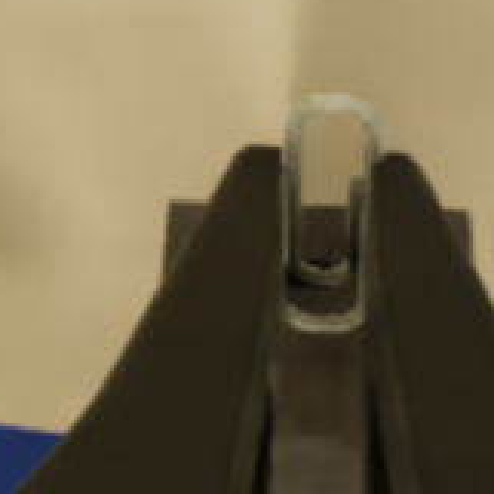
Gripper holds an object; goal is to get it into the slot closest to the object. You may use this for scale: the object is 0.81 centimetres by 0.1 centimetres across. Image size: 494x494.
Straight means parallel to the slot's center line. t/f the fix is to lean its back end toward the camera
true
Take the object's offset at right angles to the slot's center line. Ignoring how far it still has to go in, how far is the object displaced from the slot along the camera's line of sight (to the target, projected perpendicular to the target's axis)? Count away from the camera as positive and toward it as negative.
-6.4 mm
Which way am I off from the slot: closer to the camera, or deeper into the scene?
Closer to the camera.
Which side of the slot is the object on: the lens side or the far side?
the lens side
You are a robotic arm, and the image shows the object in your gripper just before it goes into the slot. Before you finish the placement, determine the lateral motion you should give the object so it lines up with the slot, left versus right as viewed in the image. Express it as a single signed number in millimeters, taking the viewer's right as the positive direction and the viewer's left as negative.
-3.6 mm
